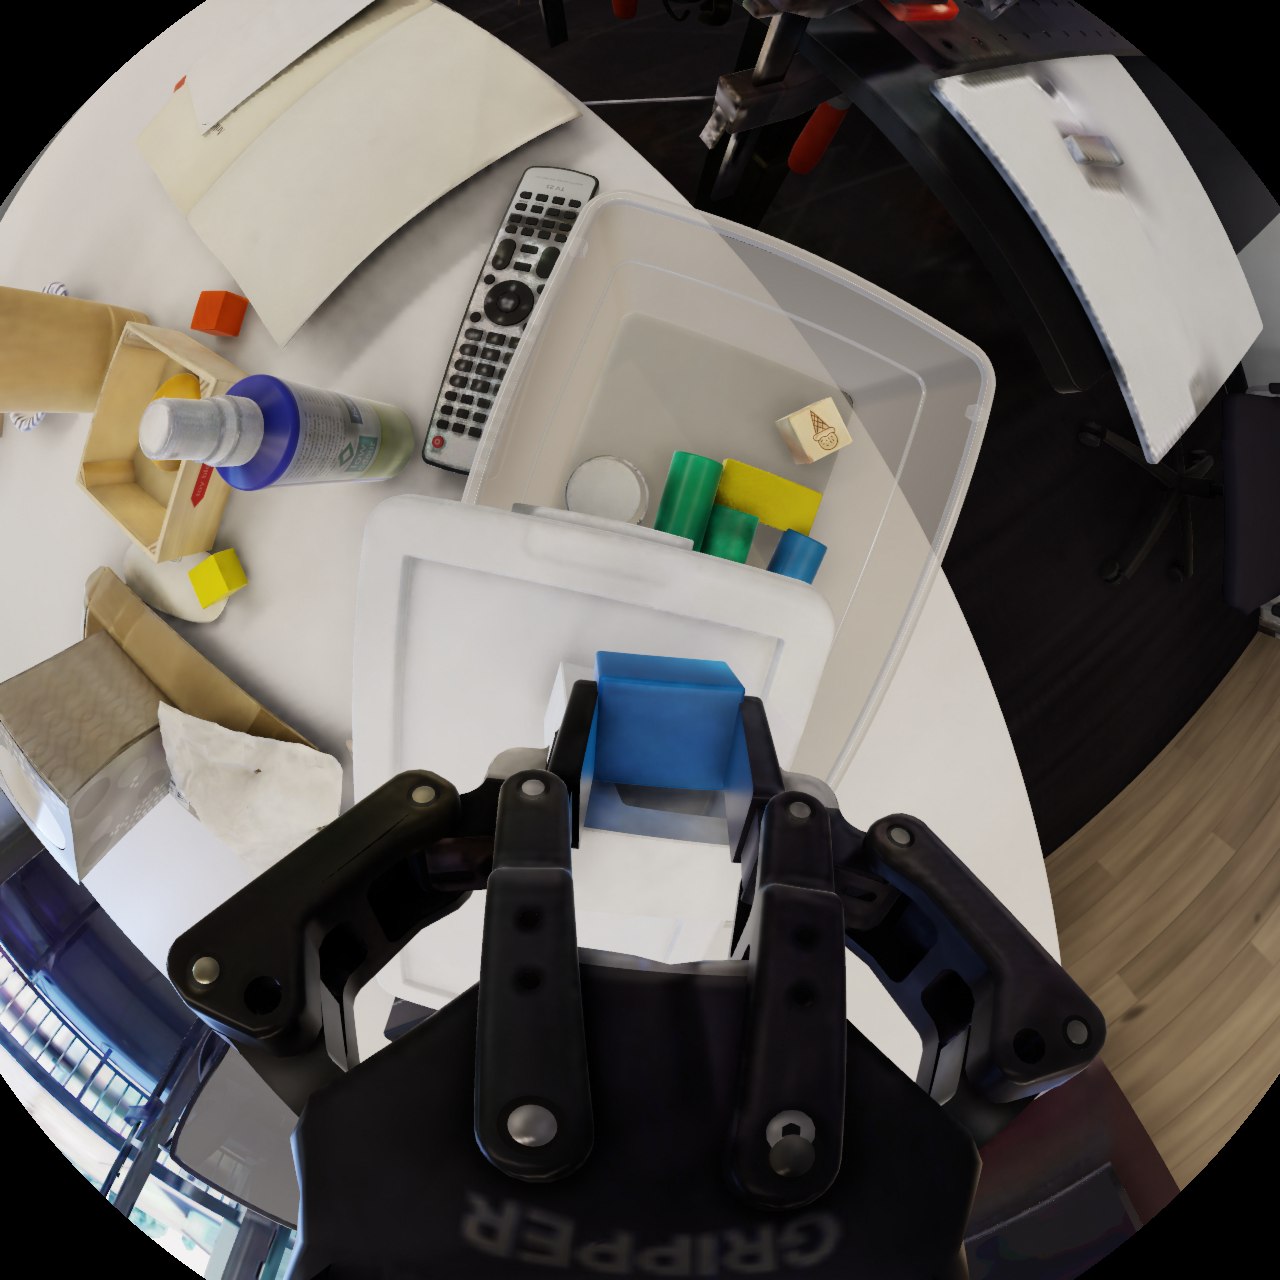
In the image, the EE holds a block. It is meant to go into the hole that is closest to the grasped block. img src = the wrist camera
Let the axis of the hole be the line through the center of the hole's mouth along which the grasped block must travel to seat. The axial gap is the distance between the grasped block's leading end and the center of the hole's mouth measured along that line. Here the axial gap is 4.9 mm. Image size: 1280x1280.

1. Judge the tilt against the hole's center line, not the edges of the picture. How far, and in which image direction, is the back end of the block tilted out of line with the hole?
11° to the left

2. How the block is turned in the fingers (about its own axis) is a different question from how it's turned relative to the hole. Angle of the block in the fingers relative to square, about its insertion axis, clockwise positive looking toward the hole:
-2°

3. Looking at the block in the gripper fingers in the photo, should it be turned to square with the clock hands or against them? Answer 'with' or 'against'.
with

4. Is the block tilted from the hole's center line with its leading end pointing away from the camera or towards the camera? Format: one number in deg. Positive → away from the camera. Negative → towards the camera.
6

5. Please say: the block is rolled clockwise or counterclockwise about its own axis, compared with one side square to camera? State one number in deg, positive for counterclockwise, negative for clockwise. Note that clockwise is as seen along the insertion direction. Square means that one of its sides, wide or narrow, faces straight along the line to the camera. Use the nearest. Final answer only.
6

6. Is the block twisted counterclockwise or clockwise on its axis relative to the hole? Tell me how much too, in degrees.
10 degrees clockwise
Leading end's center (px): (653, 770)
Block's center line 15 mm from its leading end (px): (660, 721)
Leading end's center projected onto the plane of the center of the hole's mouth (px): (647, 784)
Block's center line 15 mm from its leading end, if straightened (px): (672, 722)
